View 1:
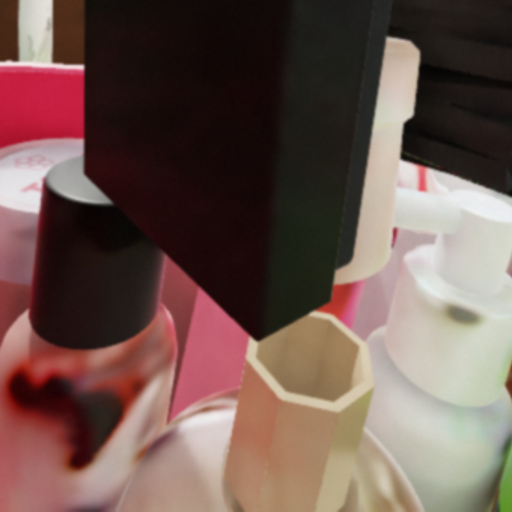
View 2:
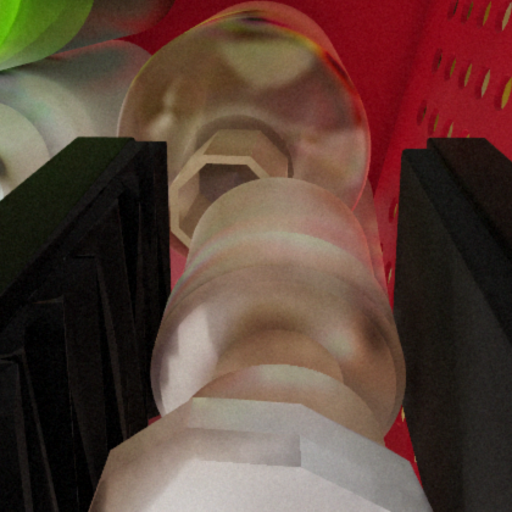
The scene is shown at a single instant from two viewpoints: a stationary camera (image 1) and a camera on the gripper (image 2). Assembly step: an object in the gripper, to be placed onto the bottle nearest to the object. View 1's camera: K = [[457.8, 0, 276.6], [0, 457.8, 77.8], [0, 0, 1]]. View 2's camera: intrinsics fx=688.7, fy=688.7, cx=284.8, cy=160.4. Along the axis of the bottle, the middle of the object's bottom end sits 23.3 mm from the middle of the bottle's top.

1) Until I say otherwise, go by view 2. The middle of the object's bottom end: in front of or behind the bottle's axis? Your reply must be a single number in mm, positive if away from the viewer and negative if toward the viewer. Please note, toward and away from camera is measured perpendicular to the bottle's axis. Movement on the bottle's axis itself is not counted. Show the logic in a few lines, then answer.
View 2: leading end at [279, 262], bottle at [226, 211]
View 1: leading end at [295, 228], bottle at [309, 350]
Let g be the gap along the axis, d the offset away from view 2's camera, and s the offset to the right in view 2
s ≈ 9.3 mm
In view 2 it looks 3.7 mm out along the axis: 0.33 g + 0.94 d - 0.11 s = 3.7
In view 1 it looks 12.3 mm out along the axis: 0.76 g + 0.49 d - 0.42 s = 12.3
Solving: g = 23.4 mm, d = -3.2 mm
Answer: -3.2
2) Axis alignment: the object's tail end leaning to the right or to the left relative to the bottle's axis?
right
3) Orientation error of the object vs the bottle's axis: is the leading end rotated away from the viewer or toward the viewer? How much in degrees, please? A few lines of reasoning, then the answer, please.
If it were straight, the object would be seen about 23° from end-on
It's seen about 27° from end-on
Its tail end leans 27 - 23 = 4° away from the viewer, so its leading end points toward the viewer
Answer: toward, 4 degrees
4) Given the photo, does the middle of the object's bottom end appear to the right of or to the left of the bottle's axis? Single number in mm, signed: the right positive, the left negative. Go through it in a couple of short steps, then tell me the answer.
Leading end at [279, 262], bottle at [226, 211]
Gap along the axis ≈ 23.3 mm
Pushed straight on, it lands at [285, 207]
Its miss has a component of 56.6 px to the right
Scale that way ≈ 6.08 px/mm
Offset = 56.6 / 6.08 = 9.3 mm
Answer: 9.3
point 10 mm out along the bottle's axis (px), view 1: [321, 292]
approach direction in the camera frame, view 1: [-0.17, 0.97, 0.19]
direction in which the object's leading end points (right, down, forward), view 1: [-0.12, 0.98, 0.15]
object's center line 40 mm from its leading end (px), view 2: [262, 498]
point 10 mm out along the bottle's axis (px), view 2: [218, 232]
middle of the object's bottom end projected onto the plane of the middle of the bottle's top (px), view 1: [263, 384]
